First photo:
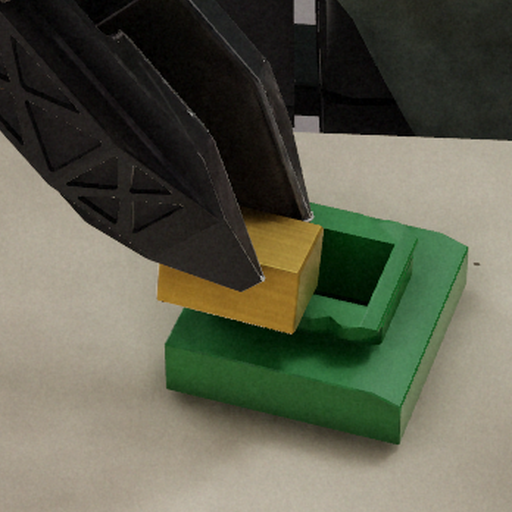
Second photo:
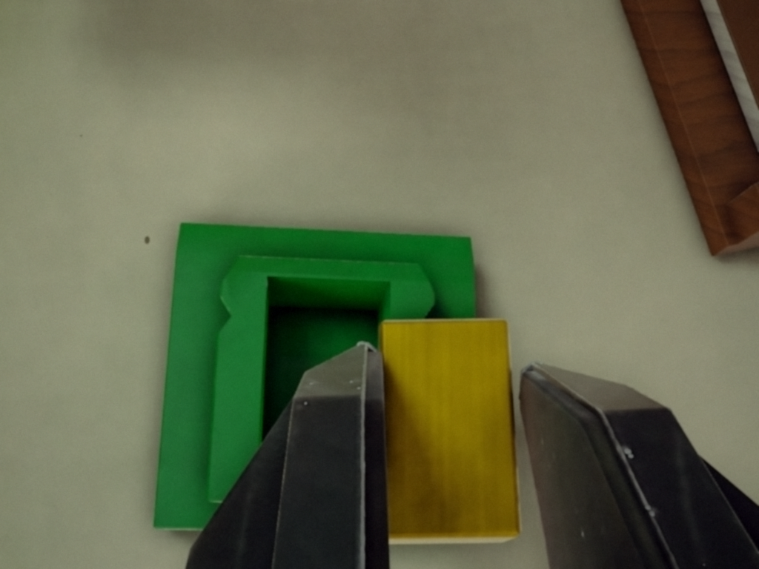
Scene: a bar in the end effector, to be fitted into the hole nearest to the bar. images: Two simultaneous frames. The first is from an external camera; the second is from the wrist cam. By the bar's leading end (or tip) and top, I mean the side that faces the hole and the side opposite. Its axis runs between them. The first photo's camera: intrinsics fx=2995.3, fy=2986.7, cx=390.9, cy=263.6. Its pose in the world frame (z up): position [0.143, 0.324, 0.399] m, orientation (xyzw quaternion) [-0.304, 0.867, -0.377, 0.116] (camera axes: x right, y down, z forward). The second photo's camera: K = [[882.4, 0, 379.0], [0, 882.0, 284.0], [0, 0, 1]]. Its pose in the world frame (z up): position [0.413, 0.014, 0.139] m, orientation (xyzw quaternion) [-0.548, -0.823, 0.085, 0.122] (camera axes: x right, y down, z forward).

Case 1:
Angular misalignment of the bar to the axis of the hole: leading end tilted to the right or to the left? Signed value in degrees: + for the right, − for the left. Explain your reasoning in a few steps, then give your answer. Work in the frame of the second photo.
Leading end at [441, 441]
10 mm back along its center line: [445, 429]
If it were straight, that would be at [455, 433]
The difference has a component of 9.7 px to the left
At about 8.08 px/mm, that's 9.7 / 8.08 = 1.2 mm
Its top leans asin(1.2 / 10) = 7° that way, so its leading end points to the right
=> 7
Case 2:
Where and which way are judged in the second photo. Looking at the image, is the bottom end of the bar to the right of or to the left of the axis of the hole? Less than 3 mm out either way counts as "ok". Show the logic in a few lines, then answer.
Leading end at [441, 441], hole at [326, 374]
Gap along the axis ≈ 2.4 mm
Pushed straight in, it lands at [438, 443]
Its miss has a component of 112.0 px to the right
Scale that way ≈ 7.31 px/mm
Offset = 112.0 / 7.31 = 15.3 mm
=> Right
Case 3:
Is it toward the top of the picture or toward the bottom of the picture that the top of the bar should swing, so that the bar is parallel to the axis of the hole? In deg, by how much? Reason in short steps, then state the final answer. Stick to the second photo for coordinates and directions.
Leading end at [441, 441]
10 mm back along its center line: [445, 429]
If it were straight, that would be at [455, 433]
The difference has a component of 3.6 px toward the top of the picture
At about 8.25 px/mm, that's 3.6 / 8.25 = 0.4 mm
Its top leans asin(0.4 / 10) = 2° that way, so its leading end points toward the bottom of the picture
=> Down, 2°
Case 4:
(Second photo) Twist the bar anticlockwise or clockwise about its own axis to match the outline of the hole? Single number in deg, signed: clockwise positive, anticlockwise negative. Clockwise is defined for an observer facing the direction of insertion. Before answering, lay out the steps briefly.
Across its leading end, its midline runs from [381, 442] to [501, 440]
Matched to the hole, that would run from [381, 440] to [501, 442]
So it's rolled about 1° anticlockwise
=> 1
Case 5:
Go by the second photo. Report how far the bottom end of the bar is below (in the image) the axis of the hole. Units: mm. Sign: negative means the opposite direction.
9.1
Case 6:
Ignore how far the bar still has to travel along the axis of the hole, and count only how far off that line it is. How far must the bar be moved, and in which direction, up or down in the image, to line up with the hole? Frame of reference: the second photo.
9.1 mm up
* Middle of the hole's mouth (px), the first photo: [310, 258]
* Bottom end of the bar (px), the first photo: [236, 294]
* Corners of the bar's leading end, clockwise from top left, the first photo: [182, 252], [318, 286], [293, 337], [154, 302]
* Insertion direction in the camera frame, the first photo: [-0.03, 0.72, 0.69]
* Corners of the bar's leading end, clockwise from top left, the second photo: [379, 347], [496, 345], [507, 542], [382, 544]
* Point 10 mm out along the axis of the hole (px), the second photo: [330, 360]
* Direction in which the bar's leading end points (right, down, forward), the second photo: [0.01, 0.32, 0.95]
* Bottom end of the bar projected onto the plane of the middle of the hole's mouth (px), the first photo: [237, 303]
